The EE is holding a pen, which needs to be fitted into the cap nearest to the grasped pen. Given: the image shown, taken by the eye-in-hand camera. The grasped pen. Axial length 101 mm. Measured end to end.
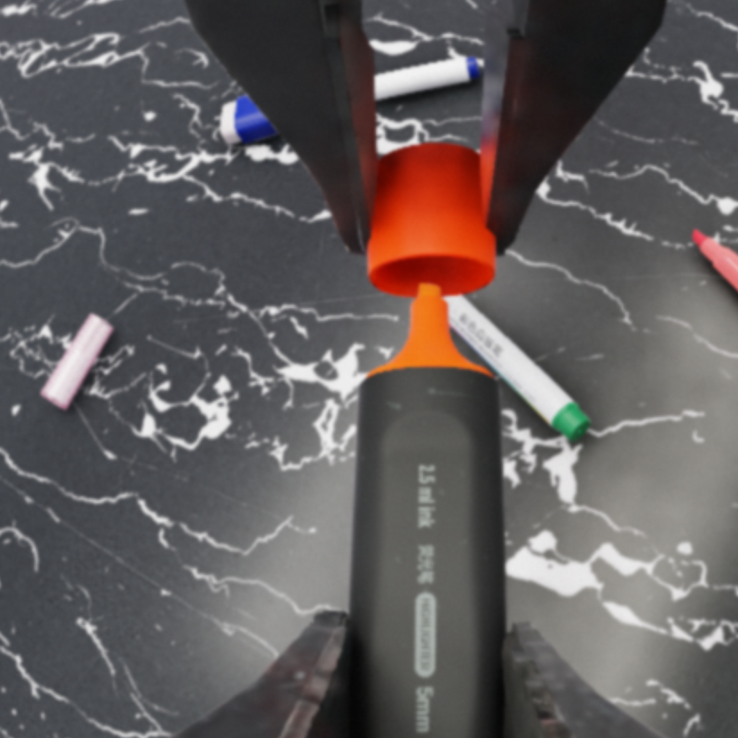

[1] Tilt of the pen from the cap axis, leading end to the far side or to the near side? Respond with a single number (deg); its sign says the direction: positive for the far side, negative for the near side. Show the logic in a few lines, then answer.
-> Leading end at (429, 283)
50 mm back along its center line: (428, 497)
If it were straight, that would be at (430, 510)
The difference has a component of 11.1 px to the near side
At about 1.82 px/mm, that's 11.1 / 1.82 = 6.1 mm
Its tail end leans asin(6.1 / 50) = 7° that way, so its leading end points to the far side
Final answer: 7
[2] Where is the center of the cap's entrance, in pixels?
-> (431, 276)
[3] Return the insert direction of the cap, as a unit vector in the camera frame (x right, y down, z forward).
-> [0.01, -0.92, 0.38]
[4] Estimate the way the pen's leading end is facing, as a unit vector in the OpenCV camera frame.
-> [0.02, -0.87, 0.49]
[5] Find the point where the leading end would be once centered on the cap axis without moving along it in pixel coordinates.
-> (431, 282)
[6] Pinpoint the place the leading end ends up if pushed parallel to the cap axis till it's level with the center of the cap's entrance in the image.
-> (429, 276)
